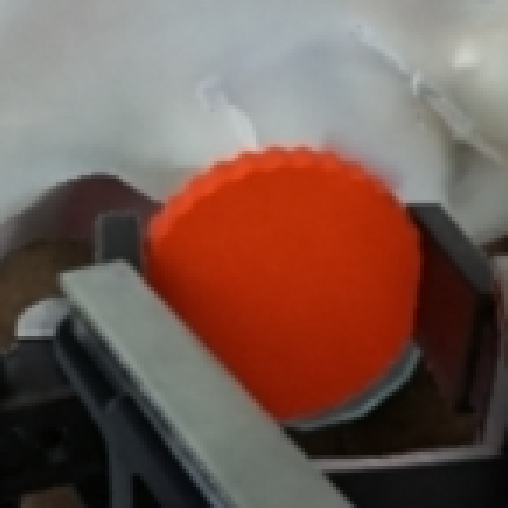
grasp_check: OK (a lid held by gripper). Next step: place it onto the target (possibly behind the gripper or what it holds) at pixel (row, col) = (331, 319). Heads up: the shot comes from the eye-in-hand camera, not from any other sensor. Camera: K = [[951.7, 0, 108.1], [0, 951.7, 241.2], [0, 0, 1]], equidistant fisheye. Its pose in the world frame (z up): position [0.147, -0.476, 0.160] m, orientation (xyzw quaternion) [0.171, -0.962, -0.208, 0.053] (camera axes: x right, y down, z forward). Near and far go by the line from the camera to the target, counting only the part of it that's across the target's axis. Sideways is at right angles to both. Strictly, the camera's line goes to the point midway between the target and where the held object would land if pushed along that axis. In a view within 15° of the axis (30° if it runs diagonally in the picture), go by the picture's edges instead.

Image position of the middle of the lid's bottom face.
x=277, y=280
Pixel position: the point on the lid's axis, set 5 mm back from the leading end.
x=282, y=294
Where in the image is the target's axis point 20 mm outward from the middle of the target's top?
x=345, y=389
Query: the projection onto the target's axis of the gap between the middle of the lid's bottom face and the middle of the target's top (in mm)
4.2 mm
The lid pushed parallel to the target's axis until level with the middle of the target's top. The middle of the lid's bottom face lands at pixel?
x=273, y=270
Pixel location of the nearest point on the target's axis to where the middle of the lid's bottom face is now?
x=324, y=342
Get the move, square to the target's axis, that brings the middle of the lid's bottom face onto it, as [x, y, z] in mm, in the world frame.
[-14.0, 8.7, 0.0]
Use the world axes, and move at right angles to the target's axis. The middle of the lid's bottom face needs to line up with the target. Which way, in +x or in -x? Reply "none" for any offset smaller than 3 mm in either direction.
-x
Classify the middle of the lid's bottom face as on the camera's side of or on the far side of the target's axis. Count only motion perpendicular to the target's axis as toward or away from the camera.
Camera's side
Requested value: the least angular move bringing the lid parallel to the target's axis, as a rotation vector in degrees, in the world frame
[1, 0, 0]
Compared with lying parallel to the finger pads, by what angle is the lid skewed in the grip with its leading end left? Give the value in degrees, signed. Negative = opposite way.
0
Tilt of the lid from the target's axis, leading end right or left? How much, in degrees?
Right, 1°
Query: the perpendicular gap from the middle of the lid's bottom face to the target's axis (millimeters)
16.5 mm
